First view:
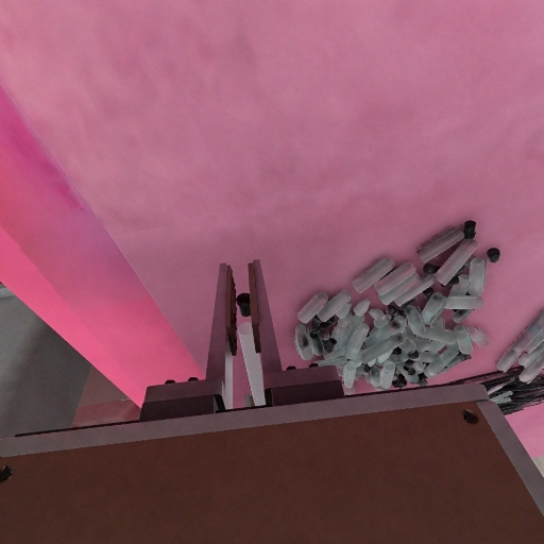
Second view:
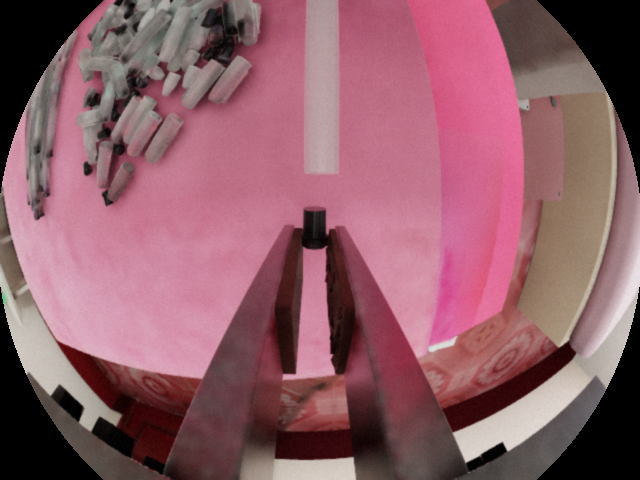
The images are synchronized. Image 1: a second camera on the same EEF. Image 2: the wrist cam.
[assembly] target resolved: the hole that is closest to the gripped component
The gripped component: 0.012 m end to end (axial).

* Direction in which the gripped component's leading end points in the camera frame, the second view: [0.01, -0.93, -0.36]
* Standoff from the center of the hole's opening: 11 mm
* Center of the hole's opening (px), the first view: (246, 328)
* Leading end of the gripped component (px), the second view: (314, 208)
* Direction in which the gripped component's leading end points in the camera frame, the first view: [0.07, 0.75, 0.66]

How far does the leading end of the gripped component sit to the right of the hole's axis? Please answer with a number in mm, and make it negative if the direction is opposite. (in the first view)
2
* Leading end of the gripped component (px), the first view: (246, 312)
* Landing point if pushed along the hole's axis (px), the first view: (249, 324)
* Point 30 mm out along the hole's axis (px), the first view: (238, 291)
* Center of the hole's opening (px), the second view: (321, 173)
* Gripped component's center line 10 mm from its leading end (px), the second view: (314, 239)
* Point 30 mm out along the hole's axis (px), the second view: (320, 269)
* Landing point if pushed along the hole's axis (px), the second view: (314, 172)
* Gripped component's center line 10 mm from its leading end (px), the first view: (244, 299)

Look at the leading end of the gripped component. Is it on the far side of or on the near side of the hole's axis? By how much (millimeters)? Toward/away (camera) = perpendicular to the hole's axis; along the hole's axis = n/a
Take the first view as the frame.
Far side, 2 mm

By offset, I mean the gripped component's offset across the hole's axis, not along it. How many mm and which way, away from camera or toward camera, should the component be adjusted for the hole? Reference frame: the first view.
2 mm toward the camera.
